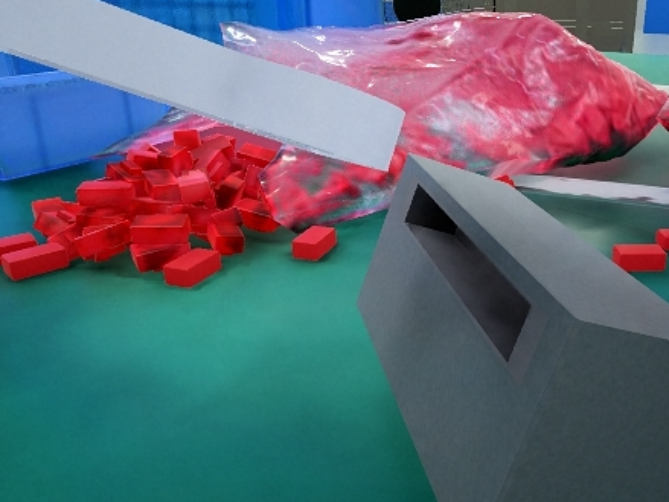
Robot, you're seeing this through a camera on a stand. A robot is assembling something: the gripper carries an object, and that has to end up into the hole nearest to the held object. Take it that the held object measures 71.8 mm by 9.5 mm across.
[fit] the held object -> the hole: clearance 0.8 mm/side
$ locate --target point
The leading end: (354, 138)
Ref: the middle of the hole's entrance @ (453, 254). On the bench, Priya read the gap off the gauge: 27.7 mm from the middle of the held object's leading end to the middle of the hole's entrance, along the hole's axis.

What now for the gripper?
Turn the object 12° clockwise, as seen from its rear end. Shift the object 17.5 mm toward the bottom of the picture and 2.0 mm away from the viewer. Then slide it straight in.
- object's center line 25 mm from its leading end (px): (222, 92)
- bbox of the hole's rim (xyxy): [404, 183, 531, 362]
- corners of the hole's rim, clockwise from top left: (418, 183), (531, 305), (507, 362), (404, 222)
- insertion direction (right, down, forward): [0.87, 0.22, 0.44]
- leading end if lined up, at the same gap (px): (329, 223)
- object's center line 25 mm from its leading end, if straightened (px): (221, 96)
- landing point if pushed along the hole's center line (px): (478, 176)
